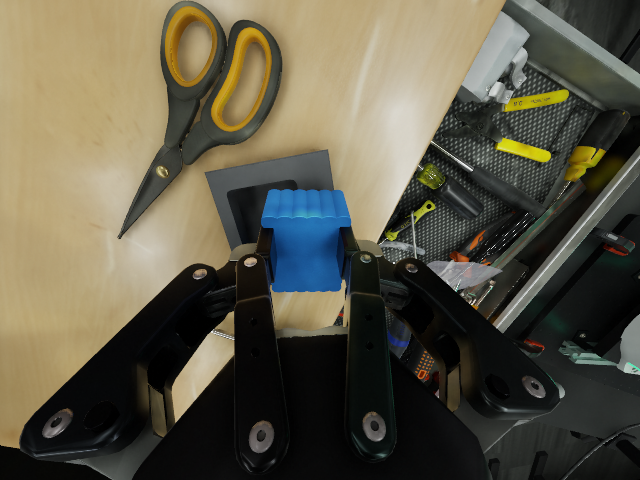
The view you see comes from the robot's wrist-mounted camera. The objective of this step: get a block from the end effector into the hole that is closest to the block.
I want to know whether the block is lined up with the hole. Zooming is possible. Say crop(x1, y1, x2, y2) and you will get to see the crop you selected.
crop(120, 100, 400, 380)
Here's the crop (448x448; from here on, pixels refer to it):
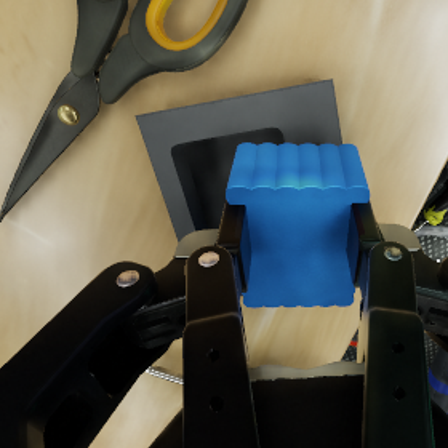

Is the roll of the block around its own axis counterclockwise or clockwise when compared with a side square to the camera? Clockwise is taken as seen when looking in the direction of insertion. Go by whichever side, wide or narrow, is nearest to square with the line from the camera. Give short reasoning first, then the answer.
Across its leading end, its midline runs from (243, 209) to (352, 207)
Square to the camera, that would run from (244, 210) to (352, 206)
So it's rolled about 2° clockwise
Answer: clockwise

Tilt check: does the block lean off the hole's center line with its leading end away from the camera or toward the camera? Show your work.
Leading end at (298, 208)
20 mm back along its center line: (300, 241)
If it were straight, that would be at (298, 225)
The difference has a component of 16.3 px away from the camera
At about 2.46 px/mm, that's 16.3 / 2.46 = 6.6 mm
Its tail end leans asin(6.6 / 20) = 19° that way, so its leading end points toward the camera
Answer: toward

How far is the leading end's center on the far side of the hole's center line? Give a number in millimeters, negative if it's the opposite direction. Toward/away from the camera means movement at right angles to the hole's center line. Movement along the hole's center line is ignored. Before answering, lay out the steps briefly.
Leading end at (298, 208), hole at (244, 208)
Gap along the axis ≈ 13.4 mm
Pushed straight in, it lands at (298, 199)
Its miss has a component of 22.7 px toward the camera
Scale that way ≈ 2.06 px/mm
Offset = 22.7 / 2.06 = 11.0 mm
Answer: -11.0

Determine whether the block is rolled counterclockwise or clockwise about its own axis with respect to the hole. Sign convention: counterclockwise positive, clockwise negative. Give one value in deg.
-11

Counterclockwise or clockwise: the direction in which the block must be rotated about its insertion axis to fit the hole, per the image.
counterclockwise

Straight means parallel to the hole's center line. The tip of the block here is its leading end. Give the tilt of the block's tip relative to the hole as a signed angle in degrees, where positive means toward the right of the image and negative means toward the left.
-8°

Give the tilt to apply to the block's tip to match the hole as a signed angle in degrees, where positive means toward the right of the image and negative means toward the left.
+8°
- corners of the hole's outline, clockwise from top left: (168, 145), (282, 124), (310, 262), (211, 279)
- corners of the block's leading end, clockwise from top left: (235, 141), (360, 142), (345, 258), (250, 260)
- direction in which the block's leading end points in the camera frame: [-0.07, -0.66, 0.75]
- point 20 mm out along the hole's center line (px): (236, 222)
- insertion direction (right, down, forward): [-0.05, -0.35, 0.94]
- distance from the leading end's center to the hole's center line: 25.7 mm
